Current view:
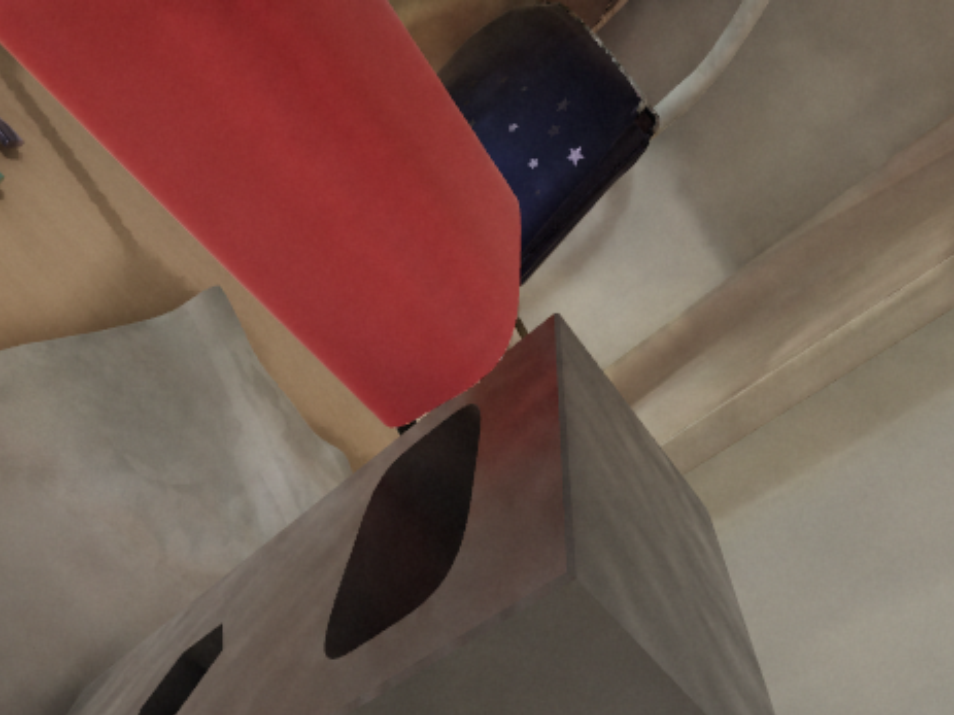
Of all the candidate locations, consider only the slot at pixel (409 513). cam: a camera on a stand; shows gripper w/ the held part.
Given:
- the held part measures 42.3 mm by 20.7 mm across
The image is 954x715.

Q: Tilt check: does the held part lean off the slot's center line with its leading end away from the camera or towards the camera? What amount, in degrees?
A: 12 deg away

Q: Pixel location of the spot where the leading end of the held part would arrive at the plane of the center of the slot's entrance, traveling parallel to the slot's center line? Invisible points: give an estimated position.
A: (512, 370)

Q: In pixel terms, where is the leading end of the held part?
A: (453, 300)

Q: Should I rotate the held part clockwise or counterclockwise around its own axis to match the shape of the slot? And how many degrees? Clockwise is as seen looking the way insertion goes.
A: 7 deg counterclockwise

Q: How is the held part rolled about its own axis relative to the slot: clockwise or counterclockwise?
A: Clockwise

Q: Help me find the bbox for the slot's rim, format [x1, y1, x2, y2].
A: [325, 403, 480, 656]

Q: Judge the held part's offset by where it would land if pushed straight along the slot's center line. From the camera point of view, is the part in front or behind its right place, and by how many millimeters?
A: Behind, 13.0 mm

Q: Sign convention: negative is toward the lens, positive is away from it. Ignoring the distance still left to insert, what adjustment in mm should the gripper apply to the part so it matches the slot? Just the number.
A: -13.0

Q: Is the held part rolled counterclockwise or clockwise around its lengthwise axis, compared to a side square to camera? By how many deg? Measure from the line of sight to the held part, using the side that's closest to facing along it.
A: 23 deg clockwise

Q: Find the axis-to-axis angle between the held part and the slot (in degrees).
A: 12
